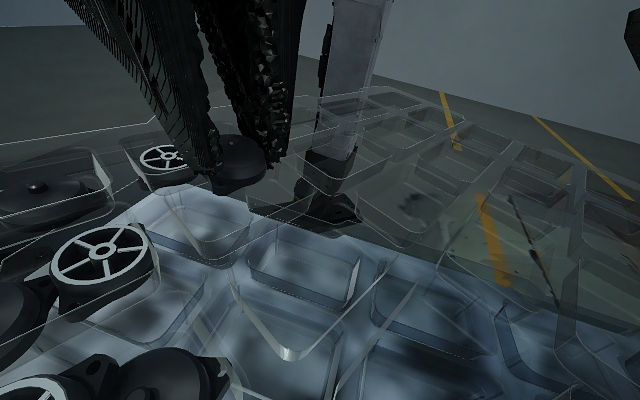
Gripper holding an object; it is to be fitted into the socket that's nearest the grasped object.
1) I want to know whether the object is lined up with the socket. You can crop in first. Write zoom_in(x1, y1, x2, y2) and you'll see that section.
zoom_in(10, 0, 350, 340)
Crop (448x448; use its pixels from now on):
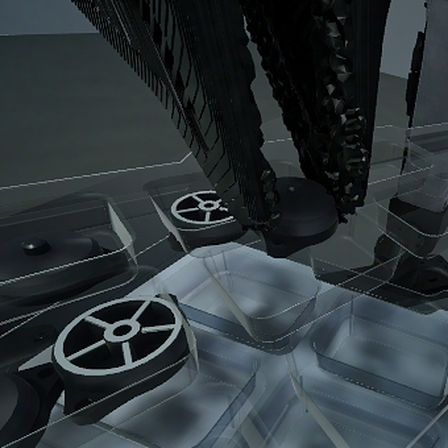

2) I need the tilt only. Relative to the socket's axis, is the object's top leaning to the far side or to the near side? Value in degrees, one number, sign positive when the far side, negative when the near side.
-4

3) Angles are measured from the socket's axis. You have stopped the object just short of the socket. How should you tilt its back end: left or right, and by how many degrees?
Left, 2°

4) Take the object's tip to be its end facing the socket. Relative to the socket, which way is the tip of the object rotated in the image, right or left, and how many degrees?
Left, 2 degrees

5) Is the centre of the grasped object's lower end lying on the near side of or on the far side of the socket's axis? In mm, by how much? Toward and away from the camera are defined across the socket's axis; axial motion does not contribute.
Far side, 2.2 mm

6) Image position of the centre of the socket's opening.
(312, 248)

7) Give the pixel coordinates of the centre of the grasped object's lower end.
(295, 219)

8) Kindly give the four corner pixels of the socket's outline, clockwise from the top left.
(192, 248), (348, 201), (412, 247), (252, 324)

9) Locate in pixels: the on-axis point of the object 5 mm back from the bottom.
(295, 200)

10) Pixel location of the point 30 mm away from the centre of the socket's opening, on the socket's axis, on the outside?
(311, 116)

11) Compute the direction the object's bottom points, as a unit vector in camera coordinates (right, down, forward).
[-0.22, 0.72, 0.66]

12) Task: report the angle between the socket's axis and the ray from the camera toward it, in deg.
53°

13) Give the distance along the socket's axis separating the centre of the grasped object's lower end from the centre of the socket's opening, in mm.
6.6 mm

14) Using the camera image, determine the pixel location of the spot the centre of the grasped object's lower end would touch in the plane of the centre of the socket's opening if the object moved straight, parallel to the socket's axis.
(296, 242)

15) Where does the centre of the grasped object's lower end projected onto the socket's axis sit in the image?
(312, 224)

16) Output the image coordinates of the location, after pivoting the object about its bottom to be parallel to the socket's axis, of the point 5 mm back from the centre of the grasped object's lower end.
(294, 199)
